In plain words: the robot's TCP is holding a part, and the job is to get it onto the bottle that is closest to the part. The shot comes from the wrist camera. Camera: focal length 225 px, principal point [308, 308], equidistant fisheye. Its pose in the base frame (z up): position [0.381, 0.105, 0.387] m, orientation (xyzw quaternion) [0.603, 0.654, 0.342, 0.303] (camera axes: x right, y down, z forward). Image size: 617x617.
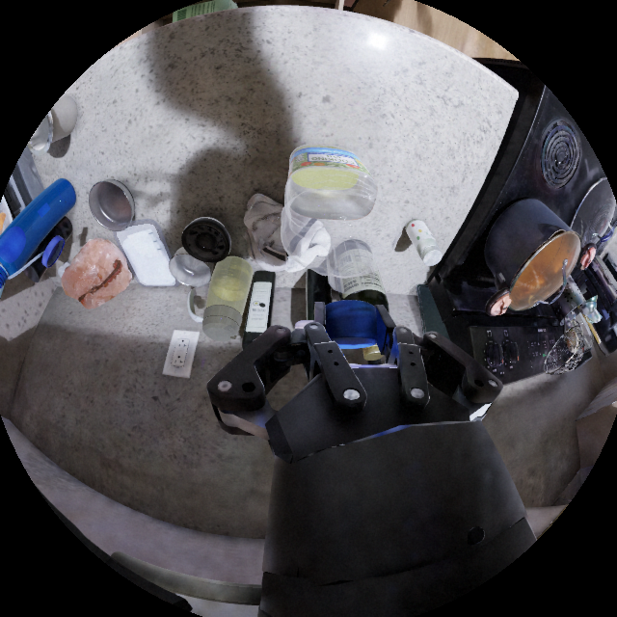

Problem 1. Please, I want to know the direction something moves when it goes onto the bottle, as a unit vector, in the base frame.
[0.00, 0.00, -1.00]

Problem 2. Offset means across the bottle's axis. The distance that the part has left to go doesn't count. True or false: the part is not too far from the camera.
False

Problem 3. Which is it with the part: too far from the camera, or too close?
Too far from the camera, 15.6 mm.

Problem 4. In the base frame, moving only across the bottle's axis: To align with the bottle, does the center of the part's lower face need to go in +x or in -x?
-x

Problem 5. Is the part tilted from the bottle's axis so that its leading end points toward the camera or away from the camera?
Toward

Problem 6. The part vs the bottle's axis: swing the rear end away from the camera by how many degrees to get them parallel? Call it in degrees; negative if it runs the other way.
-14

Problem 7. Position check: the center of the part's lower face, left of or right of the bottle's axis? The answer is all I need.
Left

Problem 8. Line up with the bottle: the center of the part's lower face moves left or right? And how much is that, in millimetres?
Right, 6.6 mm

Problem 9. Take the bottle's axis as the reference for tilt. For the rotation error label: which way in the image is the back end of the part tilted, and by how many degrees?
Left, 7°

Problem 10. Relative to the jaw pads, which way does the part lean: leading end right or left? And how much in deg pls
0°

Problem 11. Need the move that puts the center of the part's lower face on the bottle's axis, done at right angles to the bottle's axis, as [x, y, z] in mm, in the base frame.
[-16.9, 1.0, 0.0]
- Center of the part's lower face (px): [348, 310]
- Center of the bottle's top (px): [352, 278]
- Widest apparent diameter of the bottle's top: 47 px
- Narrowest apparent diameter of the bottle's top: 32 px
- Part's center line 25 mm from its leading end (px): [348, 342]
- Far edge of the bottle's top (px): [354, 293]
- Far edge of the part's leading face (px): [351, 318]
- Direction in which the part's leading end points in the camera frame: [0.05, -0.93, 0.35]
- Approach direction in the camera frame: [-0.02, -0.81, 0.58]
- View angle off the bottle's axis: 48°
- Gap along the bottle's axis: 17.1 mm
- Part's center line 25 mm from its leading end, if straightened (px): [352, 339]
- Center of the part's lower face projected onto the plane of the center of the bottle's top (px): [345, 292]
